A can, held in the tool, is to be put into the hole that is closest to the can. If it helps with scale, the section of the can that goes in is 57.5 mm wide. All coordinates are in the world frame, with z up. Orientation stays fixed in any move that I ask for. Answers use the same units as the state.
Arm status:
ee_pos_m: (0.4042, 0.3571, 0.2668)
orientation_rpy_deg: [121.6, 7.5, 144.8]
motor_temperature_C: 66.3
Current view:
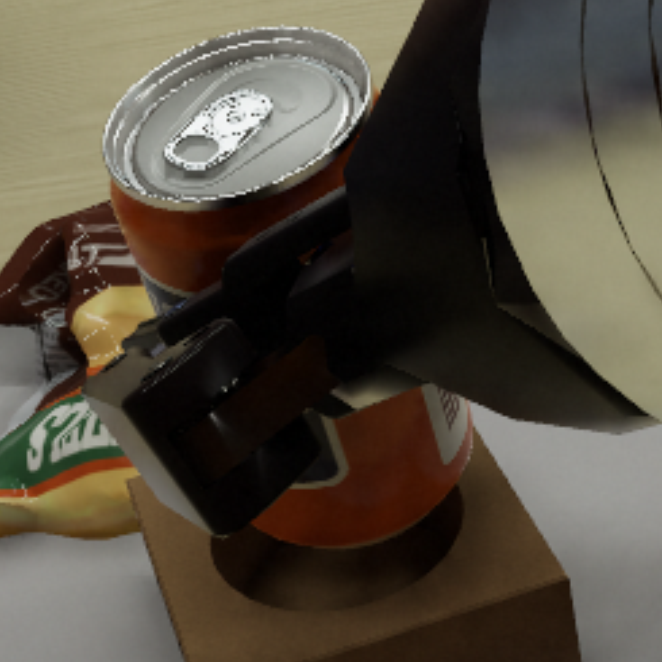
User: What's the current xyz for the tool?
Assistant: (0.4042, 0.3571, 0.2668)

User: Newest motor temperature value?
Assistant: 66.3 C

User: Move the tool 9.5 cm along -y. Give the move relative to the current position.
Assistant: (0.0000, -0.0950, 0.0000)

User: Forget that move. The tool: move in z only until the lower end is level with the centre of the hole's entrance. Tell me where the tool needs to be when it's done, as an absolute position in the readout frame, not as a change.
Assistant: (0.4042, 0.3571, 0.2606)
